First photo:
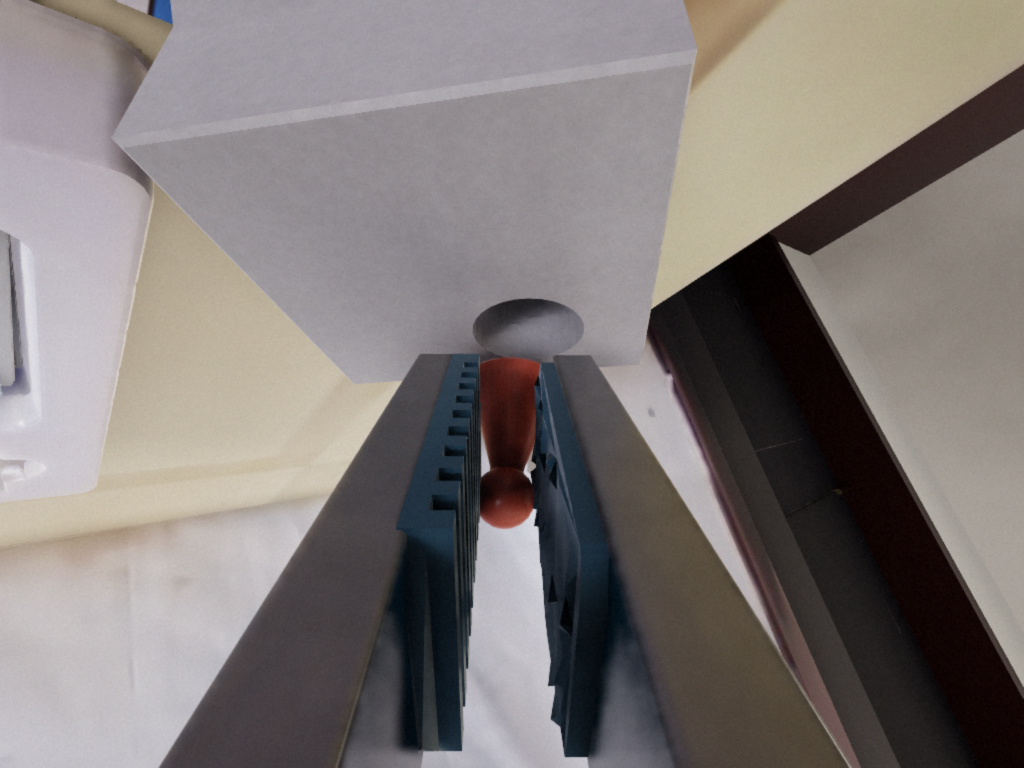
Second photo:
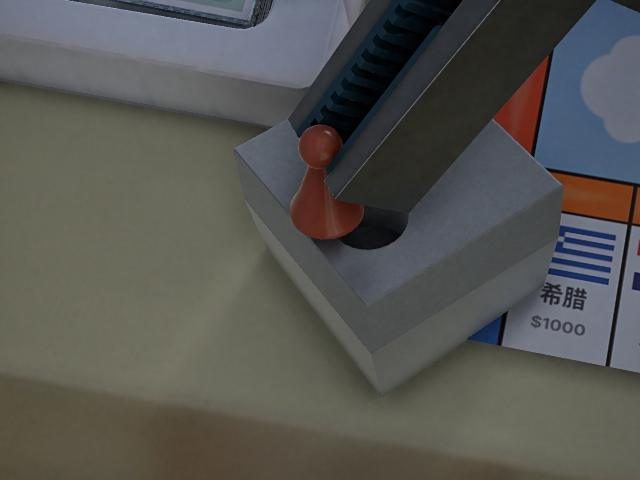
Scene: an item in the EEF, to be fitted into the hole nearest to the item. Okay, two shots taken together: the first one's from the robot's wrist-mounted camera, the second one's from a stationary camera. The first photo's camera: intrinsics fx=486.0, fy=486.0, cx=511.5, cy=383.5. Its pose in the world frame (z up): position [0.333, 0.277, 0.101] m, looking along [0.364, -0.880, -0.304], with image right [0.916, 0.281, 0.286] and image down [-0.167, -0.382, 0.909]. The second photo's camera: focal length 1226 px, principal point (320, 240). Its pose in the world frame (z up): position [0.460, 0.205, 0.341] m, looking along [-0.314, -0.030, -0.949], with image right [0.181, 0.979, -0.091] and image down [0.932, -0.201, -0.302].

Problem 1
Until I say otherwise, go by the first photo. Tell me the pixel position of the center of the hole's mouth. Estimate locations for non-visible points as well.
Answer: (528, 332)
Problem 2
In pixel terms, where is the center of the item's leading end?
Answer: (514, 380)
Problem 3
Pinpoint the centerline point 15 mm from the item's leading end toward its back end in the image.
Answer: (507, 458)
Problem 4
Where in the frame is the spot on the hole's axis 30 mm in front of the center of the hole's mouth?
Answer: (530, 512)
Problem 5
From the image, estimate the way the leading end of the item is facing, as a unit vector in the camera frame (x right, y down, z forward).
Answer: [0.07, -0.87, 0.49]
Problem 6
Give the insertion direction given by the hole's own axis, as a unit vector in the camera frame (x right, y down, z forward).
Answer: [0.00, -0.89, 0.45]
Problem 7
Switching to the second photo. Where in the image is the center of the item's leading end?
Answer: (327, 213)
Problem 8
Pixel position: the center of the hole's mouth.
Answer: (368, 217)
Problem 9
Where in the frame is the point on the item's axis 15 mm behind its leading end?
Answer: (322, 167)
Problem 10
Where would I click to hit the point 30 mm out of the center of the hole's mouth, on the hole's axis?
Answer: (360, 132)
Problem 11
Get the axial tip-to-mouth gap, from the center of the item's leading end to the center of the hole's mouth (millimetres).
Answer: 5
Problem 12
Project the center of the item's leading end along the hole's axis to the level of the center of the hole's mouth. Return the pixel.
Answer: (329, 225)
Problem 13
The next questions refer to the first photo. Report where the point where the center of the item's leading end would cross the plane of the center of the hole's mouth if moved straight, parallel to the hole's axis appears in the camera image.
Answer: (514, 359)
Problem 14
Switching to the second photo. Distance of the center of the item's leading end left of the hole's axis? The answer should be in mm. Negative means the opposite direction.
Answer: 9
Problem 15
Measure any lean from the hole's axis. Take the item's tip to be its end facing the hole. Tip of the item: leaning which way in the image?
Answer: Left
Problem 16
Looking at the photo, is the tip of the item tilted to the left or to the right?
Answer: To the left.
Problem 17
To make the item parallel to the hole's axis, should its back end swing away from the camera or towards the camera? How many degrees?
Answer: 5° towards
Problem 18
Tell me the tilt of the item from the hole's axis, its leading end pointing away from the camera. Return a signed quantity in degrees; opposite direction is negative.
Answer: -5
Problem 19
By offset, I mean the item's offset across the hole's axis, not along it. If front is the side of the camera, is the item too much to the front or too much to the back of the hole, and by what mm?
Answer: Too much to the front, 1 mm.
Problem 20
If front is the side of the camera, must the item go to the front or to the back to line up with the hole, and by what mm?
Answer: To the back, 1 mm.
